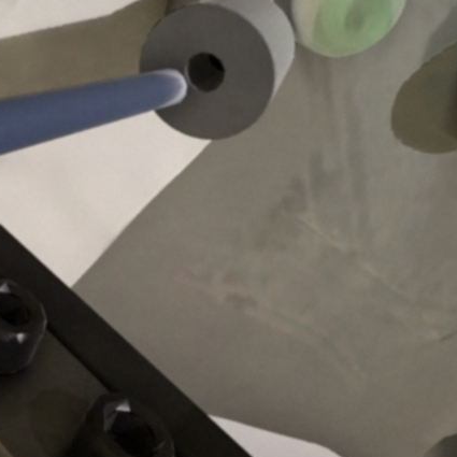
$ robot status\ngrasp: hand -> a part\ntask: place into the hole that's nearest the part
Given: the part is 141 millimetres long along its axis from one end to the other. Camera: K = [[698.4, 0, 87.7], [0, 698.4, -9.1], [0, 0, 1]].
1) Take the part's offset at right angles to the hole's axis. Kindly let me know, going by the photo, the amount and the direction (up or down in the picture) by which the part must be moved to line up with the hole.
Up, 4 mm
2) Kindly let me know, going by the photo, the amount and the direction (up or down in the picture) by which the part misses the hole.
Down, 4 mm
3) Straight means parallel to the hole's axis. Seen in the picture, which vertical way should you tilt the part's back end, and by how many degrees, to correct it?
Down, 5°
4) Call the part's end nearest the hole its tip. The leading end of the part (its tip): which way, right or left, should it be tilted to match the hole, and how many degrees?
Left, 9°
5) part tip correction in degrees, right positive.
-9
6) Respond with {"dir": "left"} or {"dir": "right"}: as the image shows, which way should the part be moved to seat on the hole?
{"dir": "right"}
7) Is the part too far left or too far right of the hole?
left
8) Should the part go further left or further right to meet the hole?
right
